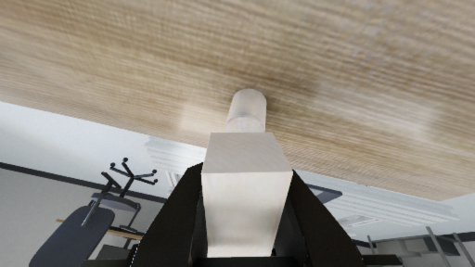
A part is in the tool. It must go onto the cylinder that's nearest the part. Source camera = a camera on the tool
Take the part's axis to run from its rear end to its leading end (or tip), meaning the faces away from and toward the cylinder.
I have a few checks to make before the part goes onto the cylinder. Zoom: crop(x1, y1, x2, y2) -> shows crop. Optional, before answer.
crop(130, 67, 330, 267)
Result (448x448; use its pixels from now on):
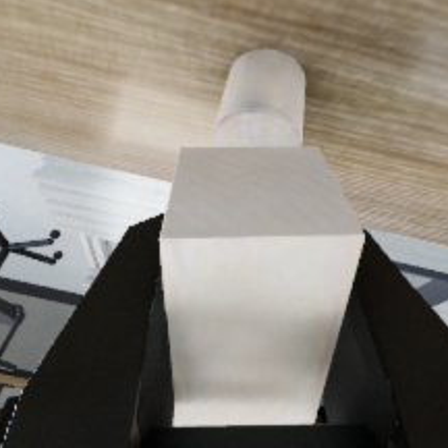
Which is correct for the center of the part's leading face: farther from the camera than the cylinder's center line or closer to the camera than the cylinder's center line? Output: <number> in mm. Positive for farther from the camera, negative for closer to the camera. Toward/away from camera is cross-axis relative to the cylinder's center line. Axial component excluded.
-1.3
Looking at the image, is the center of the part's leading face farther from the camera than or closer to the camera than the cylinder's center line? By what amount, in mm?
closer, 1.3 mm
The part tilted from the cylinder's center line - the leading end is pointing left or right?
left
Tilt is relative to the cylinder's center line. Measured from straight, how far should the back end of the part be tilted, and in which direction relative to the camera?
22.4°, away from the camera
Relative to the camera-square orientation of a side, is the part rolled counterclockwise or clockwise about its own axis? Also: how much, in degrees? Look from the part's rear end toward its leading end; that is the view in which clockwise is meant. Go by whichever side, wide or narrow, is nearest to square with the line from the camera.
clockwise, 5.7 degrees
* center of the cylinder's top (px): (256, 141)
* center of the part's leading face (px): (243, 251)
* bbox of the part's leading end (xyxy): [179, 142, 318, 330]
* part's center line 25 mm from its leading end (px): (249, 346)
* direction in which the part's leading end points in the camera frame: [-0.05, -0.48, 0.88]
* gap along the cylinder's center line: 38.5 mm
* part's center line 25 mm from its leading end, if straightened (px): (225, 363)
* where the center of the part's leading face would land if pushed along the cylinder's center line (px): (260, 139)
